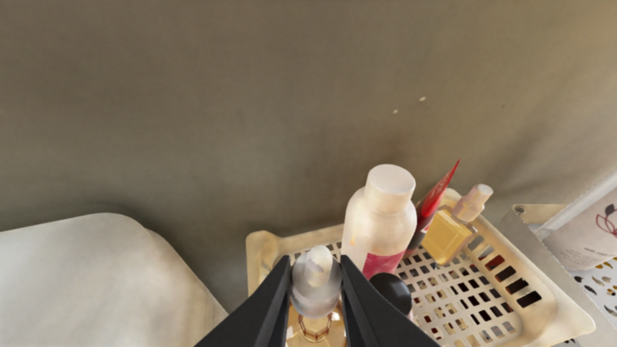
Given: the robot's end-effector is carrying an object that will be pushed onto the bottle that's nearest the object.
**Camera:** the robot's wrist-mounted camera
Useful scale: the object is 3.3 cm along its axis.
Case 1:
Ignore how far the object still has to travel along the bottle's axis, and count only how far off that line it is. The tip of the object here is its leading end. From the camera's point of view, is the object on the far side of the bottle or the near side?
The far side
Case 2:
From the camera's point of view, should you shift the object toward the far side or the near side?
The near side
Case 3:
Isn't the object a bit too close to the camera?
No
